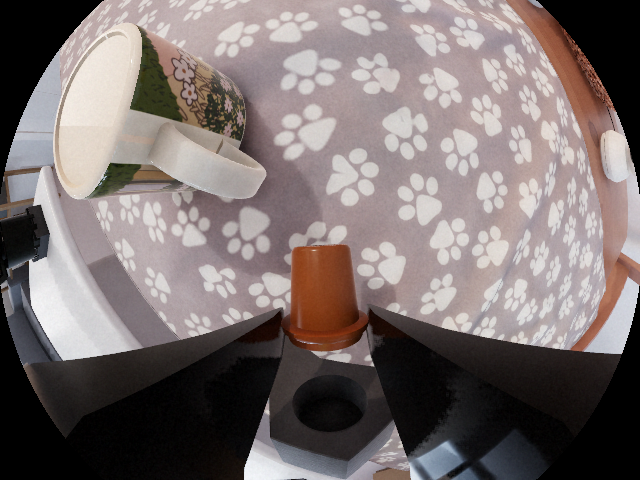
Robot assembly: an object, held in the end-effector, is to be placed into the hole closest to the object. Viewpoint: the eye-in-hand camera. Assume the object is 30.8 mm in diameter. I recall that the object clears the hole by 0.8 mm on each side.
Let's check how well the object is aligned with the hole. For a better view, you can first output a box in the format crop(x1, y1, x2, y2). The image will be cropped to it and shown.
crop(130, 140, 470, 480)
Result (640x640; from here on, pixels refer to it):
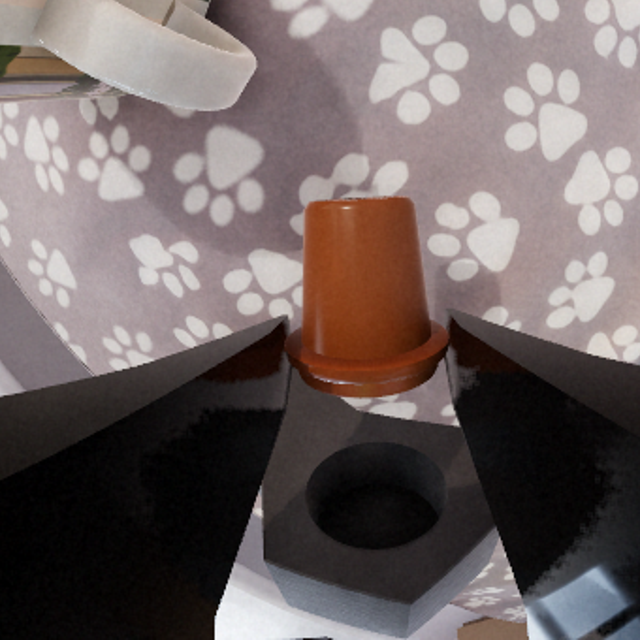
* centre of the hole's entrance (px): (376, 490)
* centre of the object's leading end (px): (368, 368)
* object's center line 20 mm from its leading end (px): (362, 266)
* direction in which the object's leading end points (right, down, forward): [0.05, 1.00, -0.01]
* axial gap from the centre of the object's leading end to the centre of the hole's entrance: 34 mm
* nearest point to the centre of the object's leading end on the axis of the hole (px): (371, 384)
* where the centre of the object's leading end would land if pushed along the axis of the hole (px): (373, 474)
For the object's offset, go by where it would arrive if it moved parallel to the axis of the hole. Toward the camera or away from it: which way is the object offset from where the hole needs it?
Away
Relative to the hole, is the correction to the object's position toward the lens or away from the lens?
Toward the lens
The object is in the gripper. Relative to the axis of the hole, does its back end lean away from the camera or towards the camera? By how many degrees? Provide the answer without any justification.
14° away
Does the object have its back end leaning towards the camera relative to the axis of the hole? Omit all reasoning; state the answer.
no
